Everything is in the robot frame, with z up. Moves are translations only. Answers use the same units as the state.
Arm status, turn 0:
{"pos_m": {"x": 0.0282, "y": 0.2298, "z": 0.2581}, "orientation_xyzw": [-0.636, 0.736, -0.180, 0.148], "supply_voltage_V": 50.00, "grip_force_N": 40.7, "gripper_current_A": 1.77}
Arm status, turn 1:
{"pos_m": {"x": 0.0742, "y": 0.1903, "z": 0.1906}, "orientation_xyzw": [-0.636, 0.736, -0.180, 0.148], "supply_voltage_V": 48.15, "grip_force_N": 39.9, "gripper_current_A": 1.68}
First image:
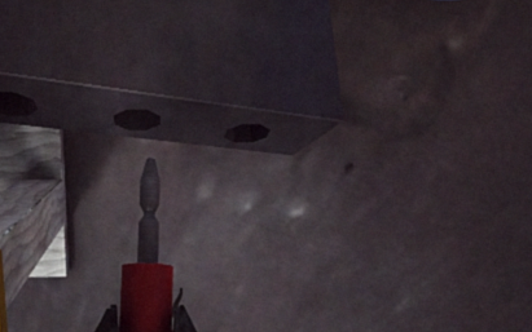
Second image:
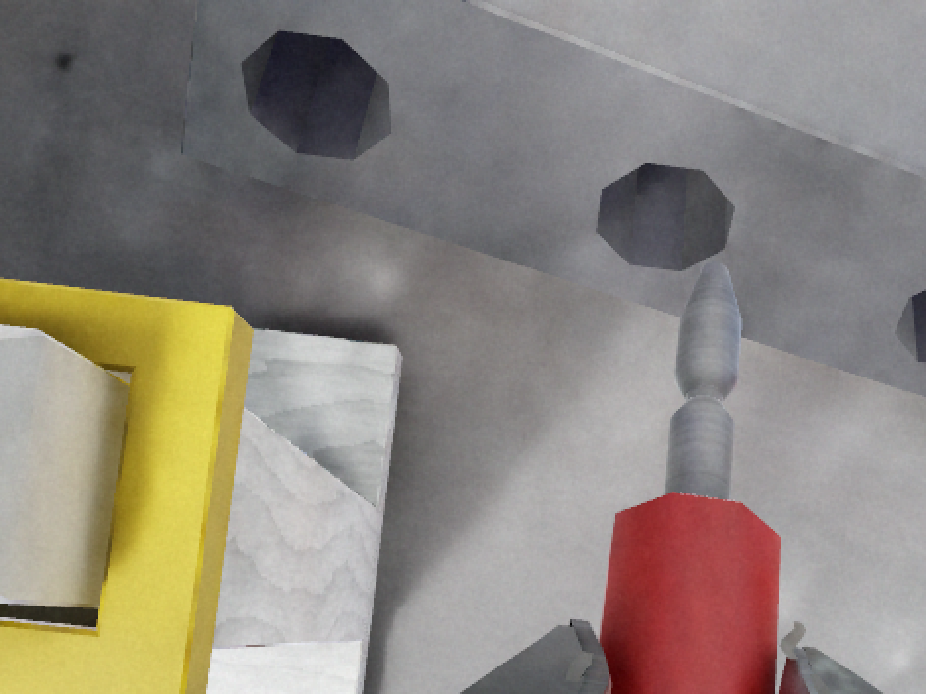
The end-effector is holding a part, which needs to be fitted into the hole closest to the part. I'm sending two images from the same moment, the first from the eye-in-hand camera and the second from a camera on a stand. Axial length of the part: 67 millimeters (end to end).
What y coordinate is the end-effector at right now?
0.1903 m
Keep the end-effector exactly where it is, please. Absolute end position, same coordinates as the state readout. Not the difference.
{"x": 0.0742, "y": 0.1903, "z": 0.1906}
